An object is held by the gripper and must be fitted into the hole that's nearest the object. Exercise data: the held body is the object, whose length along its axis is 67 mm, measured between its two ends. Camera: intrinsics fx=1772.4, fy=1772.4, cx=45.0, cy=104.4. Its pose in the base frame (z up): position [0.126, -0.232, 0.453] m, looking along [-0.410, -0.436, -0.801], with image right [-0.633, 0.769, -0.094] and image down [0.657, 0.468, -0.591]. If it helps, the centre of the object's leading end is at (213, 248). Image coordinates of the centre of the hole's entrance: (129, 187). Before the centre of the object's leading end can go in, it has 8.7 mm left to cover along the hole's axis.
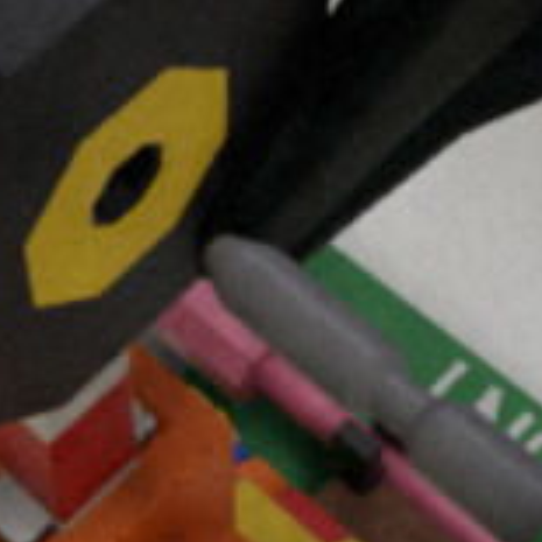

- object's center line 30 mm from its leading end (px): (530, 509)
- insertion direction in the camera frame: [-0.70, -0.54, 0.46]
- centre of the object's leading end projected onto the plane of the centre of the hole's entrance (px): (129, 183)
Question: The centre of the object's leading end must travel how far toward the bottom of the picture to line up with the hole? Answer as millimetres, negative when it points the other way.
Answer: 0.2
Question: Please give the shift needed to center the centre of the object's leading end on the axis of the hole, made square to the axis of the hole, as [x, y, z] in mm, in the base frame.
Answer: [0.0, 0.0, -0.5]
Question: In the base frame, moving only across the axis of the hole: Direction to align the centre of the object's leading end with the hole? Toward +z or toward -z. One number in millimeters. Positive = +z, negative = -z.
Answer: -0.5
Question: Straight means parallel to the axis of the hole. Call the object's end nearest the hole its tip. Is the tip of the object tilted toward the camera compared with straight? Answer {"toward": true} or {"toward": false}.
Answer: {"toward": false}
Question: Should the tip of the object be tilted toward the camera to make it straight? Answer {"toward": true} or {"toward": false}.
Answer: {"toward": true}
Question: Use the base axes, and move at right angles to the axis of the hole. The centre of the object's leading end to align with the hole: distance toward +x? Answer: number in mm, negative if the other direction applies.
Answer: 0.0
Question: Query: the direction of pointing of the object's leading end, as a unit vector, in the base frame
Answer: [-0.17, -0.98, -0.07]
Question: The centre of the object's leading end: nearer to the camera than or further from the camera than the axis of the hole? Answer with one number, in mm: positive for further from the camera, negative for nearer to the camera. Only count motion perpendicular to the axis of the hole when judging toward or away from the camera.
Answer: -0.5
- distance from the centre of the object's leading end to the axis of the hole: 0.5 mm
